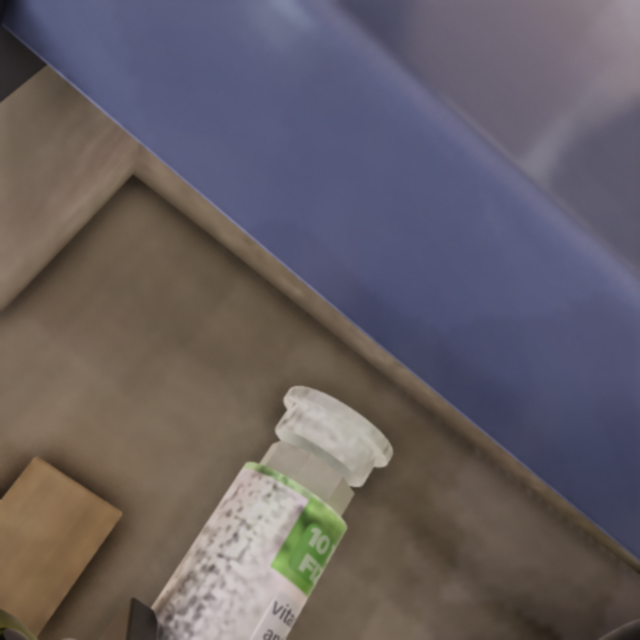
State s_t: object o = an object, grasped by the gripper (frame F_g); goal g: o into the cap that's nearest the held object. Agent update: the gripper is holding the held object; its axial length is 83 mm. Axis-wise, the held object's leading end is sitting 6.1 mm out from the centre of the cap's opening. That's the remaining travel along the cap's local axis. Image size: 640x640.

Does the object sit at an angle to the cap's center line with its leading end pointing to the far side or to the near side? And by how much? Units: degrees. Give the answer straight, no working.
3 degrees to the far side
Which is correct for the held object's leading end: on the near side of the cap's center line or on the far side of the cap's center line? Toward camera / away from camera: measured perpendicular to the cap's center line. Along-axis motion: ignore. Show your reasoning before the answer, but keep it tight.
Leading end at [312, 468], cap at [317, 457]
Gap along the axis ≈ 6.1 mm
Pushed straight in, it lands at [325, 447]
Its miss has a component of 12.9 px to the near side
Scale that way ≈ 0.78 px/mm
Offset = 12.9 / 0.78 = 16.5 mm
So: near side
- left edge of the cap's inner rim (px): [276, 430]
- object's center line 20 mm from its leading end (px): [268, 539]
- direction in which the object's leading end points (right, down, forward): [0.52, -0.75, 0.41]
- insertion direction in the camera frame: [0.53, -0.77, 0.36]
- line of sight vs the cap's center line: 79 degrees
